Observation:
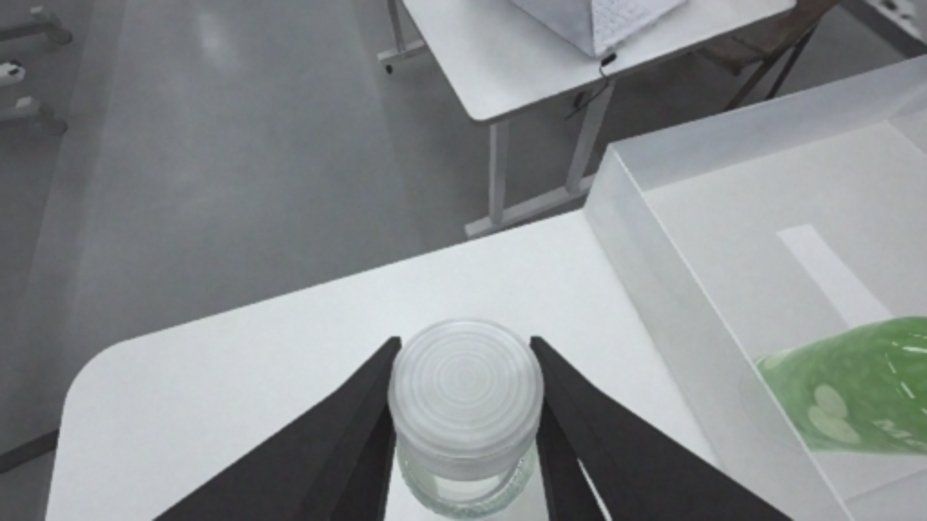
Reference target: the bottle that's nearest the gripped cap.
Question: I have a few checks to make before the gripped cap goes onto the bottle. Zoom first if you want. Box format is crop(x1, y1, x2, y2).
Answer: crop(300, 211, 610, 521)
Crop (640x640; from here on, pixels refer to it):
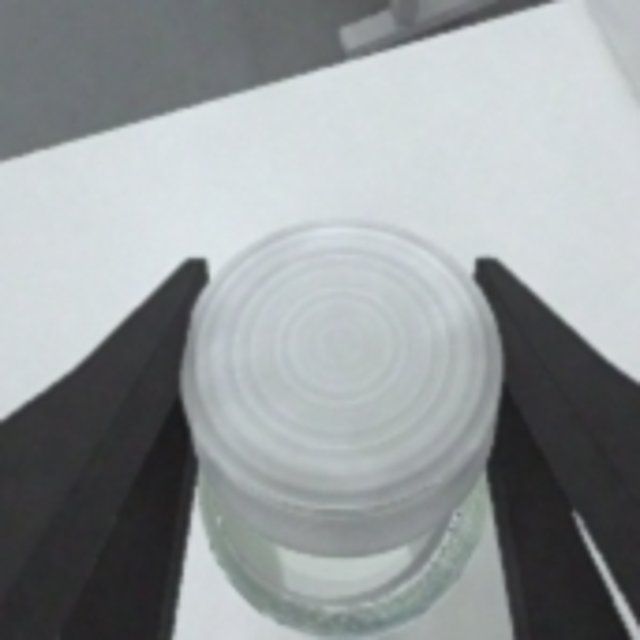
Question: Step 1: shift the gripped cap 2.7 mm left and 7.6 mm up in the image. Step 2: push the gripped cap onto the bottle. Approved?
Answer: Not yet. That move goes the wrong way. Swing the gripped cap's tail end 21° down in the image, pivoting on its leading end. Shift the gripped cap 2.7 mm left and 7.6 mm down in the image. Then push it straight on.
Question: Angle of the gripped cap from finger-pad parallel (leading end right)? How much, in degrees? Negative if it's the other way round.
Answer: +2
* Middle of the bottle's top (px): [329, 458]
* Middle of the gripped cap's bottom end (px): [342, 392]
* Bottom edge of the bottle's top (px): [329, 599]
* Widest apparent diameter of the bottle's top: 263 px
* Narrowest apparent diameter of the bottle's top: 238 px
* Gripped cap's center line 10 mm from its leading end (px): [340, 353]
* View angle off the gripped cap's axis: 27°
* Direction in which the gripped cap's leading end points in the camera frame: [0.03, 0.73, 0.68]
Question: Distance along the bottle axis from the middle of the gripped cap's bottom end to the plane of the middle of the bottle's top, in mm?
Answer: Unclear from nearly end-on: probably 10 to 23 mm. A side view would settle it.
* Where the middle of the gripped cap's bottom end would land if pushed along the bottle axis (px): [347, 401]
